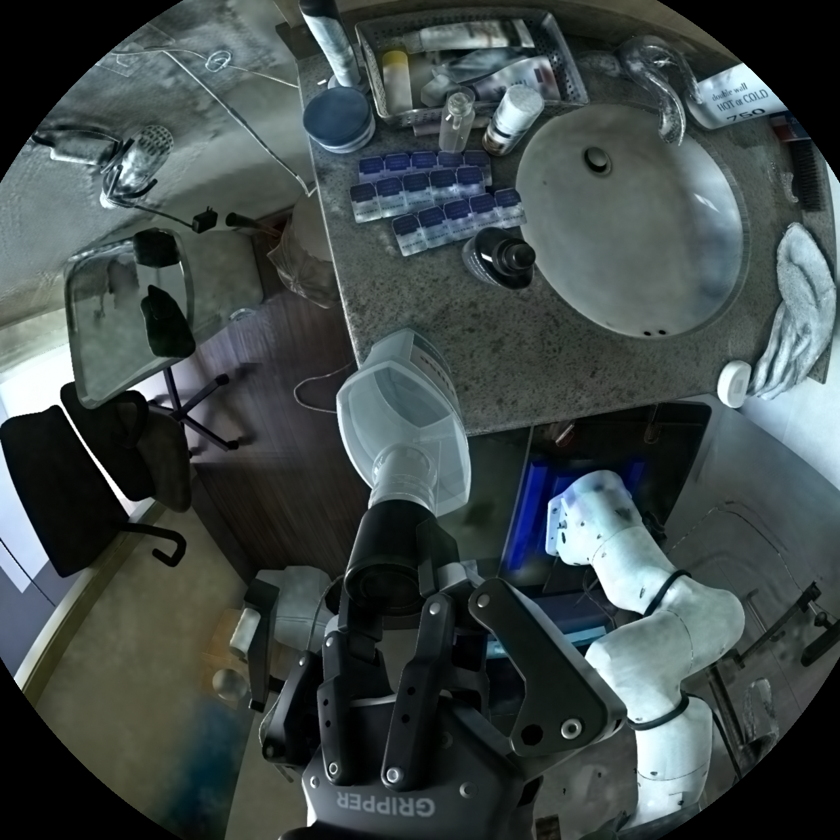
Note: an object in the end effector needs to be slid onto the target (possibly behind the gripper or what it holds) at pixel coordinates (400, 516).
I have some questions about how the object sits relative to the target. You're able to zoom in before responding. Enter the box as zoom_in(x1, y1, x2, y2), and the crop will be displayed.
zoom_in(350, 480, 510, 640)
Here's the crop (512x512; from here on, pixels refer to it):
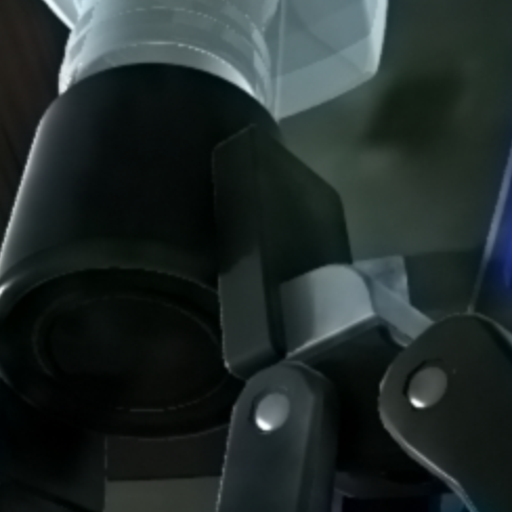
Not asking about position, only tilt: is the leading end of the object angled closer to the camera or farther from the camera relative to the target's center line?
Farther
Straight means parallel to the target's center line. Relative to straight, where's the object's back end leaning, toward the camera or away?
It's leaning toward the camera.
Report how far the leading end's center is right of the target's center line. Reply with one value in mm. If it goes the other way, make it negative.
0.4
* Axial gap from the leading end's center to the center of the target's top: 9.3 mm
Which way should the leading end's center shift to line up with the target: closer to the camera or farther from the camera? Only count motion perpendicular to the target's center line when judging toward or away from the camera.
Closer
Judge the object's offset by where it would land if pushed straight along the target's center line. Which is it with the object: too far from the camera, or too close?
Too far from the camera, 1.6 mm.
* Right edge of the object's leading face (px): (290, 177)
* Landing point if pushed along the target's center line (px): (165, 125)
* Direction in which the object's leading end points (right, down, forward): [0.04, -0.37, 0.93]
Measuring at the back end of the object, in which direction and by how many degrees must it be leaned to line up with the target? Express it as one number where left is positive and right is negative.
-2°
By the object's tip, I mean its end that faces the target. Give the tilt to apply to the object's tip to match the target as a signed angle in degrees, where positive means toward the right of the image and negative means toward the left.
-2°
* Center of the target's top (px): (163, 118)
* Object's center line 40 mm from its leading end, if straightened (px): (142, 368)
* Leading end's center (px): (161, 164)
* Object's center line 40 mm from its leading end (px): (133, 355)
